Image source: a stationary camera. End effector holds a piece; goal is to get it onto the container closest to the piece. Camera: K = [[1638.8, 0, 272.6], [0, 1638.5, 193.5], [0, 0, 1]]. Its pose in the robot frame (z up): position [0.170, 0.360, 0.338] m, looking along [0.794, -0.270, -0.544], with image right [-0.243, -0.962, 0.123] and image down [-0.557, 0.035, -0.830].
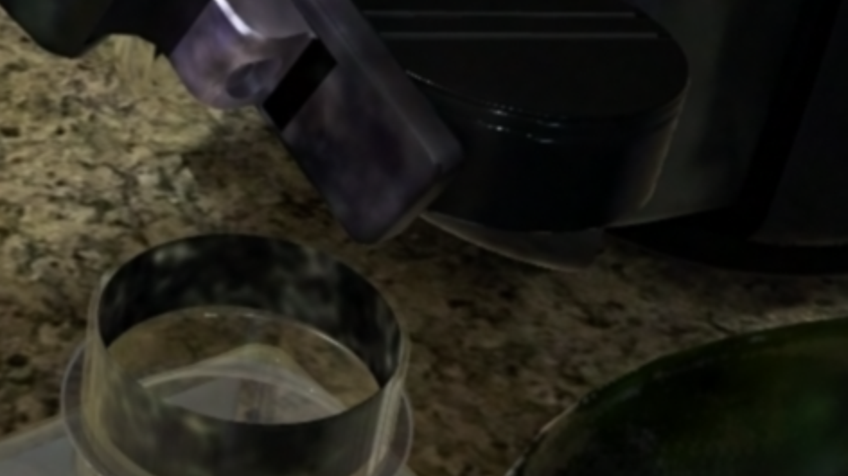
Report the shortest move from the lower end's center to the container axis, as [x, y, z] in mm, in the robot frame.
[-8.1, 36.4, 0.0]
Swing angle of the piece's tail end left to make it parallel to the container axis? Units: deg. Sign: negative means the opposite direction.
2
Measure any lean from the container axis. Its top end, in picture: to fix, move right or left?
left
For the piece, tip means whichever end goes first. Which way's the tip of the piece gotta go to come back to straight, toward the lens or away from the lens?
Away
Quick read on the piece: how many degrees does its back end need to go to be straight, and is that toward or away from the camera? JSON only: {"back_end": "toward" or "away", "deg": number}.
{"back_end": "toward", "deg": 2}
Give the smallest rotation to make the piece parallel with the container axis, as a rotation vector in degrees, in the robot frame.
[-3, -1, 0]
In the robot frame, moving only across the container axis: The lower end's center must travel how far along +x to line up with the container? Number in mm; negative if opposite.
-8
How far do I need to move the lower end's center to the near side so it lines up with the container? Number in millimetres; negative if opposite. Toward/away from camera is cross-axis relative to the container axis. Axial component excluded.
22
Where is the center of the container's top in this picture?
[250, 321]
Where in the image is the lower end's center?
[481, 137]
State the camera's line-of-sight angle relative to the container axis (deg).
53
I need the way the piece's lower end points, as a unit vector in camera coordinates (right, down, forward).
[-0.17, 0.84, 0.51]
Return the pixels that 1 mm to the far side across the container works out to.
3.9
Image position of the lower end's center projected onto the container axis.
[272, 172]
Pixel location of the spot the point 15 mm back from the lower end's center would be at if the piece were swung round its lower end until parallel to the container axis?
[500, 54]
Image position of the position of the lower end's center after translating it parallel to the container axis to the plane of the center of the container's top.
[449, 279]
